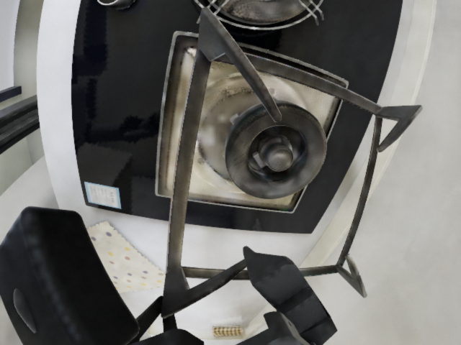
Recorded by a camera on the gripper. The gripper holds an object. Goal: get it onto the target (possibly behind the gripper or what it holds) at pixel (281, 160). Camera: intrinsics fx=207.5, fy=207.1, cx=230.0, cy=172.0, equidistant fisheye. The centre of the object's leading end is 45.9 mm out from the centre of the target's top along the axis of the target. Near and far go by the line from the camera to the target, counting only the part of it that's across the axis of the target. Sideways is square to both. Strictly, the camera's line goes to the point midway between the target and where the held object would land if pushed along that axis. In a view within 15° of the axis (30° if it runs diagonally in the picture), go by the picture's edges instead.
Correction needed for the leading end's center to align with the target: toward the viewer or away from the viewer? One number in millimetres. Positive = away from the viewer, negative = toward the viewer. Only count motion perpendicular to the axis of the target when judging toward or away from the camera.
-2.7

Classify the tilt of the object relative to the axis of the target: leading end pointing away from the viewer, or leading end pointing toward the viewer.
away

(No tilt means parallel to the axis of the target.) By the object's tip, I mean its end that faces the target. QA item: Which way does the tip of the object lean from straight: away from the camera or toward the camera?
The tip leans 13.5° away from the camera.

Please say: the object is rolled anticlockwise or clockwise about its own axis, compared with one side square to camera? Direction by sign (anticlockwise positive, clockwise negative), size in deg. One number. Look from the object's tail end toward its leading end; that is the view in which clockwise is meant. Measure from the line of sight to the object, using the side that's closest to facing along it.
17.9

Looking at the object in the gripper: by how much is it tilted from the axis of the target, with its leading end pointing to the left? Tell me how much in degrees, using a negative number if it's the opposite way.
16.0

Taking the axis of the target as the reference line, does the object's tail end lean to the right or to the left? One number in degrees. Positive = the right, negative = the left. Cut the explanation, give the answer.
16.0
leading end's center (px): (293,185)
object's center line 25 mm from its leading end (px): (306,192)
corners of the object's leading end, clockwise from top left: (198,43), (383,107), (339,272), (165,274)
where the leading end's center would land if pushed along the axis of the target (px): (280,162)
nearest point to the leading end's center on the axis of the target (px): (294,182)
